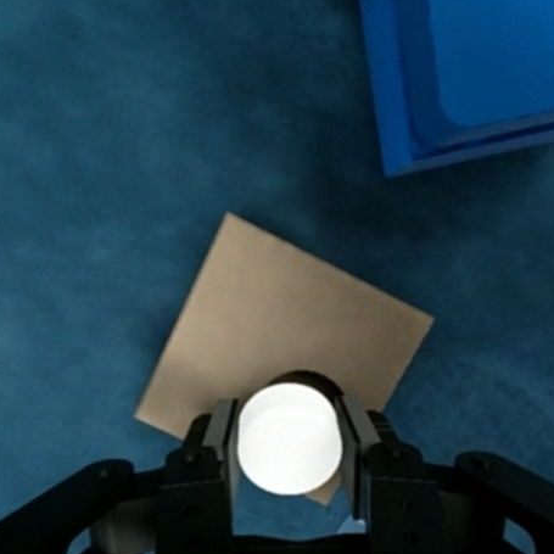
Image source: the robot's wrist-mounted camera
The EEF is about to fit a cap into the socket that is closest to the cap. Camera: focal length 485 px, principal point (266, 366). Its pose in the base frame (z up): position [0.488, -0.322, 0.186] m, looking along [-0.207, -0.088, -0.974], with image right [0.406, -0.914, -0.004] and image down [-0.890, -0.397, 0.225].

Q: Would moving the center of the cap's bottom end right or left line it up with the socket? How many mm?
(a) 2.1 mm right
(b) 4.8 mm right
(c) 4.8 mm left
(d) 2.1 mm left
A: b
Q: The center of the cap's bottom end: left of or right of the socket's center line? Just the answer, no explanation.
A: Left
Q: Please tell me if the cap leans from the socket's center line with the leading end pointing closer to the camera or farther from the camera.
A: Closer
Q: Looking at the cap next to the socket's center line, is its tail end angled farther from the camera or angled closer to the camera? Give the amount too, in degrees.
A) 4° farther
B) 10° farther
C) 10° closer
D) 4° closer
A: B
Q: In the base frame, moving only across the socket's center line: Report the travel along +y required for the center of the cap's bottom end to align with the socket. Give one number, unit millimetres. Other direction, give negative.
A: -4.2
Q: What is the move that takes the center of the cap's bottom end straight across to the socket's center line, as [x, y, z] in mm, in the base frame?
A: [2.3, -4.2, 0.0]
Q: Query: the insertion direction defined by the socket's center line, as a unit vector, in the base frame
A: [0.00, 0.00, -1.00]
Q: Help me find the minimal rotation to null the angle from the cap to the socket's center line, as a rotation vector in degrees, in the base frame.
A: [-4, 9, 0]
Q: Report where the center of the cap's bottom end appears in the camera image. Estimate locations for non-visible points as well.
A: (287, 428)
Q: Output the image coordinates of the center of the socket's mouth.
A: (300, 417)
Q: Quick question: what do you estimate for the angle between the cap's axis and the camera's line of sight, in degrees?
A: 30
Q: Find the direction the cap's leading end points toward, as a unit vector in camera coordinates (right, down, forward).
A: [0.00, -0.39, 0.92]
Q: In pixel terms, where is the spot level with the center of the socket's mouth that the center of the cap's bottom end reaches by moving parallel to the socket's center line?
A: (286, 418)
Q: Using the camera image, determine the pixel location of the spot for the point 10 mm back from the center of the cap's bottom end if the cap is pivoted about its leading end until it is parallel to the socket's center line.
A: (289, 439)
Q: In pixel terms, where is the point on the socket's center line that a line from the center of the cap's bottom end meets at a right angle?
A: (302, 426)
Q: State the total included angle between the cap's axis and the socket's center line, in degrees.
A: 10
